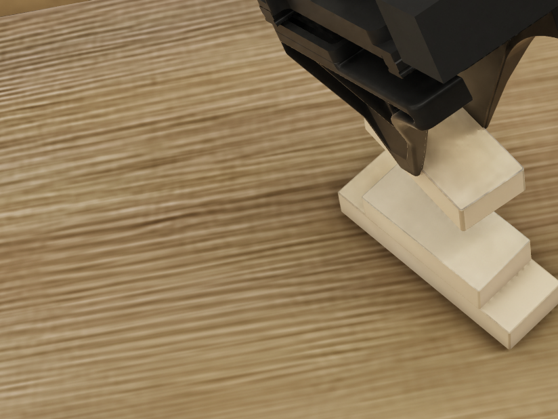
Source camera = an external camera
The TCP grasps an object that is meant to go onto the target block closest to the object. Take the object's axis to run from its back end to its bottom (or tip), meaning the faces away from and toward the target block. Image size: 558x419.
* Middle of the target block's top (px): x=445, y=218
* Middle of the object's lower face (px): x=444, y=158
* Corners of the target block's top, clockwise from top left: x=359, y=196, x=413, y=146, x=532, y=240, x=478, y=292
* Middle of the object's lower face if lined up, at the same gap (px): x=442, y=185
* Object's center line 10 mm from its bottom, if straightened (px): x=443, y=144
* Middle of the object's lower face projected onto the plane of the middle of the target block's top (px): x=447, y=192
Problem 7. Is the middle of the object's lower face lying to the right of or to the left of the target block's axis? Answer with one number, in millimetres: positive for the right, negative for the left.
+1
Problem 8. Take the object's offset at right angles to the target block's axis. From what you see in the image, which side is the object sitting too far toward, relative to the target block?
The right
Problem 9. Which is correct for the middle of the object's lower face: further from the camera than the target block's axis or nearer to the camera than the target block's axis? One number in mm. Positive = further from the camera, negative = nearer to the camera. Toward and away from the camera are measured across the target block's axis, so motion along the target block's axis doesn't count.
+11
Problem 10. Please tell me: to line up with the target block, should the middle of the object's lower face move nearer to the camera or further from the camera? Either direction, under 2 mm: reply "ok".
Nearer
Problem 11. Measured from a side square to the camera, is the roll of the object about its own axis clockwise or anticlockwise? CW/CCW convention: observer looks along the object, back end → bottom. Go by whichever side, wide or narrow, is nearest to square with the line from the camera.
Anticlockwise
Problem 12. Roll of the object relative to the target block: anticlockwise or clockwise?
Clockwise
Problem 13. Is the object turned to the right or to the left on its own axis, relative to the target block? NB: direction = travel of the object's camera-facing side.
Left
